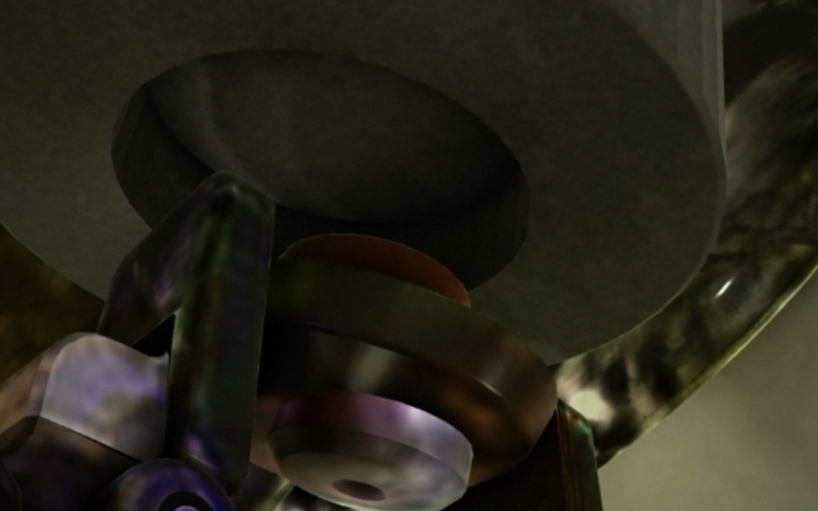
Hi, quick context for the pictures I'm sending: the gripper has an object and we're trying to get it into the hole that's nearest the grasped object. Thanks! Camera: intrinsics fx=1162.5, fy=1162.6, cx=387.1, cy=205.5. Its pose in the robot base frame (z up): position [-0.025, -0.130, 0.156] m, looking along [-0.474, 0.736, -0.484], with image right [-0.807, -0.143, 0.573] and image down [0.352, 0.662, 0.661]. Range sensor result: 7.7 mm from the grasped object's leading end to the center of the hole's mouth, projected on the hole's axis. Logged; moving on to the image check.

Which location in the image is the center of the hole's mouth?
[319, 197]

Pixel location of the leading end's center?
[375, 280]

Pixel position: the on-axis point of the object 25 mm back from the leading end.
[325, 473]

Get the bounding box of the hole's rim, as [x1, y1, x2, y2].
[111, 48, 530, 309]

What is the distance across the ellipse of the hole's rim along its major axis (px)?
427 px

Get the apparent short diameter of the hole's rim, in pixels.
247 px

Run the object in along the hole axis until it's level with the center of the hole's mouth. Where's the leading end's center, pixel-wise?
[384, 229]

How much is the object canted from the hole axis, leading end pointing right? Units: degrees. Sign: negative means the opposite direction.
+4

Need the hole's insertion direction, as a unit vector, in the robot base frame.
[-0.68, -0.12, -0.73]

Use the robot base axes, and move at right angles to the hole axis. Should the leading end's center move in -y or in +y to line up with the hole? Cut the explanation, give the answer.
-y

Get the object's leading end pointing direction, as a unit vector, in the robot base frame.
[-0.71, -0.21, -0.67]

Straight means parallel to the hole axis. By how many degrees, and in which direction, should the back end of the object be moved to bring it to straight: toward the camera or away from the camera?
5°, toward the camera

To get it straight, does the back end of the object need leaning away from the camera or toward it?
Toward the camera

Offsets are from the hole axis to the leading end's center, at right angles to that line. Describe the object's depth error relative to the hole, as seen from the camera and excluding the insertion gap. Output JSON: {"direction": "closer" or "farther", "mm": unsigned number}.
{"direction": "farther", "mm": 4.1}

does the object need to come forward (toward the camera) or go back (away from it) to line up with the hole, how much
forward, 4.1 mm

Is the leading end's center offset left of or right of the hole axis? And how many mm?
Right, 8.8 mm

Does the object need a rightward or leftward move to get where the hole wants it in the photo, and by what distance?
Leftward, 8.8 mm
